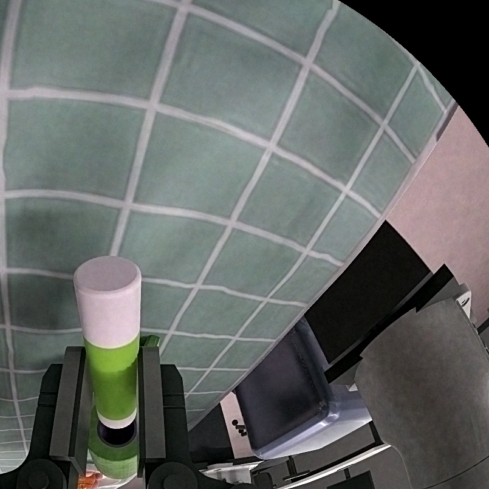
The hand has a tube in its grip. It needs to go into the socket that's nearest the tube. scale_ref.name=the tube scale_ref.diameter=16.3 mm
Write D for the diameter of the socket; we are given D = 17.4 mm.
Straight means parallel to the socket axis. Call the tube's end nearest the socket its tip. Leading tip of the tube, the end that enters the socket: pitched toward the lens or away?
Toward the lens
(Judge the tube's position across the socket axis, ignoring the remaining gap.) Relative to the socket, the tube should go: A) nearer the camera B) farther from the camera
B
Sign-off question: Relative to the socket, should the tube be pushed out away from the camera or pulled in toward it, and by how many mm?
Out away from the camera, 2.0 mm
